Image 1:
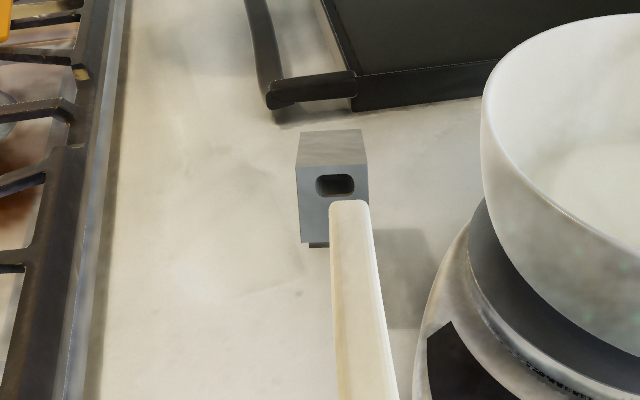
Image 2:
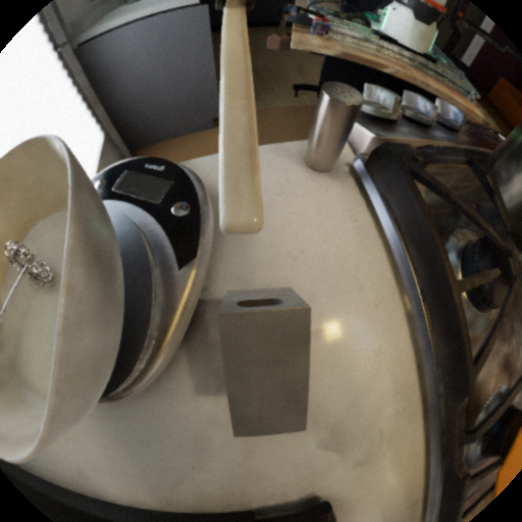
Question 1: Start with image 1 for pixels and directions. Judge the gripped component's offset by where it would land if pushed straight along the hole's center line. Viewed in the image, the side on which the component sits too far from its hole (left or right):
Right

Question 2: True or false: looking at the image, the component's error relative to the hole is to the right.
True

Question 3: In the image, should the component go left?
Yes

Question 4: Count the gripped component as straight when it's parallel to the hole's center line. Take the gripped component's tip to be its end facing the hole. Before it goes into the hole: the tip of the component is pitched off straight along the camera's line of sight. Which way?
Toward the lens
